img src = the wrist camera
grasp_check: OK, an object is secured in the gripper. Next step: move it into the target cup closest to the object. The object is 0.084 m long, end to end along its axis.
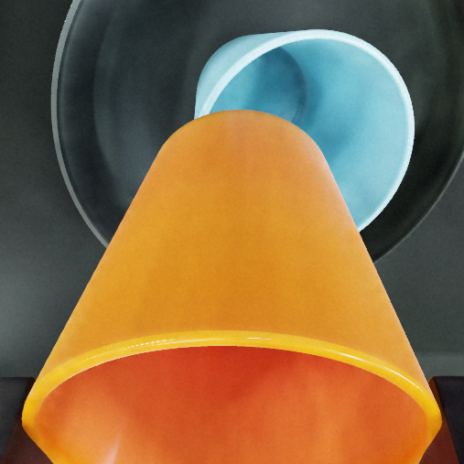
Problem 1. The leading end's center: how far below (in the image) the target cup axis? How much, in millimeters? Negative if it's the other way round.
3.2
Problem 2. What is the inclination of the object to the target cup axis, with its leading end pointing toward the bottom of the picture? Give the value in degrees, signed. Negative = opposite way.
-13
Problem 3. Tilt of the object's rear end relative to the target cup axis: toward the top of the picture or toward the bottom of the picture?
down
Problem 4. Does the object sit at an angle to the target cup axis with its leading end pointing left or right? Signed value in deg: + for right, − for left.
12
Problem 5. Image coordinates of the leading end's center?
(241, 187)
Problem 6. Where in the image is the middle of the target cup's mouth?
(307, 158)
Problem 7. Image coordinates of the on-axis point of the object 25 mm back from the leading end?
(239, 243)
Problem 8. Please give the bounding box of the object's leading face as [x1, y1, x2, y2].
[153, 106, 328, 249]
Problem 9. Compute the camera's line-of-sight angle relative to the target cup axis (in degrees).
28
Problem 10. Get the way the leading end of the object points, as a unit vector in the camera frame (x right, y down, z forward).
[0.01, -0.73, 0.68]
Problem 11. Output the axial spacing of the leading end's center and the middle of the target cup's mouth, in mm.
11.8
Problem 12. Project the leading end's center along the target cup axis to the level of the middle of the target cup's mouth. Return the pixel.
(234, 173)
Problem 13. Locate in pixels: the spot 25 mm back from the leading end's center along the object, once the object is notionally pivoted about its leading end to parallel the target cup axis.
(259, 224)
